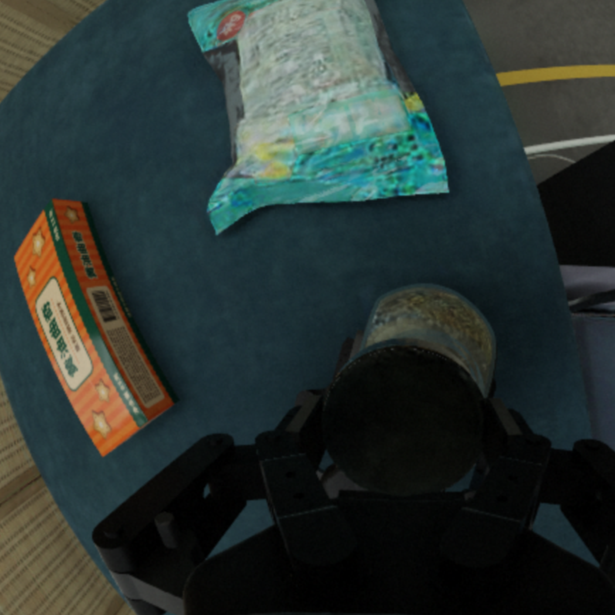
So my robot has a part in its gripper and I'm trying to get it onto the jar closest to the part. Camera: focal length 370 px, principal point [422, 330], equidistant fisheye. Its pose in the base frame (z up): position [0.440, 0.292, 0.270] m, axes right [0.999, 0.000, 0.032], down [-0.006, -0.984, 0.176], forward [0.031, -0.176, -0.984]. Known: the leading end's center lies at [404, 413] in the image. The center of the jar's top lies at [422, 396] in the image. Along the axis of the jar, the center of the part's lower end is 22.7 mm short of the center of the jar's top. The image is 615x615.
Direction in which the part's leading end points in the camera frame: [-0.03, -0.14, 0.99]
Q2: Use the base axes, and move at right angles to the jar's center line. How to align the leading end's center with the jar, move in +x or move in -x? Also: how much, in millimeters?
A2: 8 mm +x
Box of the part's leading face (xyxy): [329, 337, 481, 479]
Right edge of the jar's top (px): [485, 393]
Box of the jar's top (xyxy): [361, 335, 484, 450]
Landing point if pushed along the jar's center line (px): [405, 395]
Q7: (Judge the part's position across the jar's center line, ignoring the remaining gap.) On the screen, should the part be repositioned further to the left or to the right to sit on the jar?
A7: It should be repositioned further to the right.
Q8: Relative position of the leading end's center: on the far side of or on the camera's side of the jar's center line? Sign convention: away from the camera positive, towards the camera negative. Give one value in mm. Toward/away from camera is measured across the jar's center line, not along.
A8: -1
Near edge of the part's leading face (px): [402, 337]
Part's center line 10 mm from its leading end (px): [404, 422]
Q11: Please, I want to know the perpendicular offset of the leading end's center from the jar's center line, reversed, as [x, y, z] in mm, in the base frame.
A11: [8.3, -0.6, 0.0]
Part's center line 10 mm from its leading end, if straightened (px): [404, 423]
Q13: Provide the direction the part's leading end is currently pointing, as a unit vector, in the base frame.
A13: [0.00, -0.04, -1.00]
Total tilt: 2°
